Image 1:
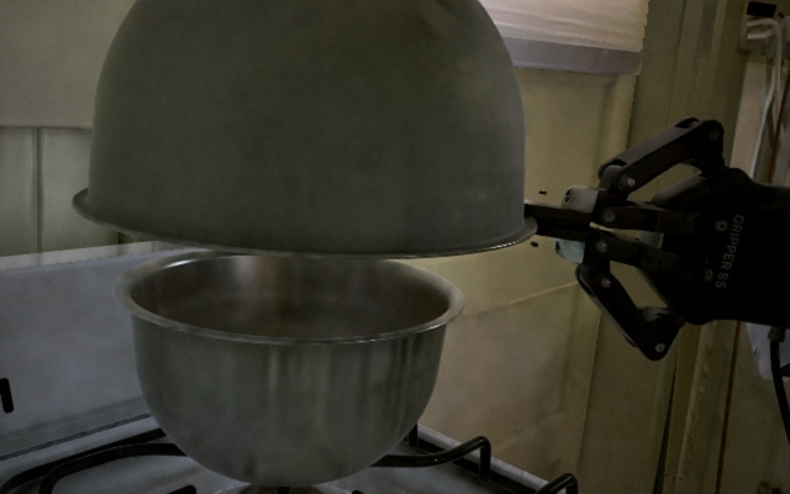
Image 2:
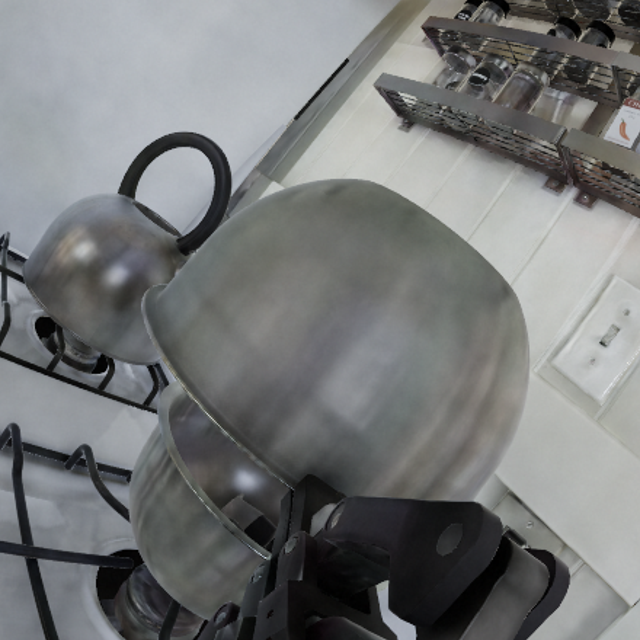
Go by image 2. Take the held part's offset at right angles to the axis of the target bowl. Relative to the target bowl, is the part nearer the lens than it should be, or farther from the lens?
Nearer
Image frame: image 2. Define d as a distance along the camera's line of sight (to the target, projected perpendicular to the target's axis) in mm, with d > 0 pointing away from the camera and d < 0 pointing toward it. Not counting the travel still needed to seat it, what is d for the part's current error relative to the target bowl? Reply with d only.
-11
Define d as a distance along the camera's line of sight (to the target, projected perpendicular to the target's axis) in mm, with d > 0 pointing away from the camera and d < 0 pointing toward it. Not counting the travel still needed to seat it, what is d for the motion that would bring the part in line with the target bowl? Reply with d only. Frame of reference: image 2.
11
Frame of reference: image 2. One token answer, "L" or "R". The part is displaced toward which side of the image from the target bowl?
L
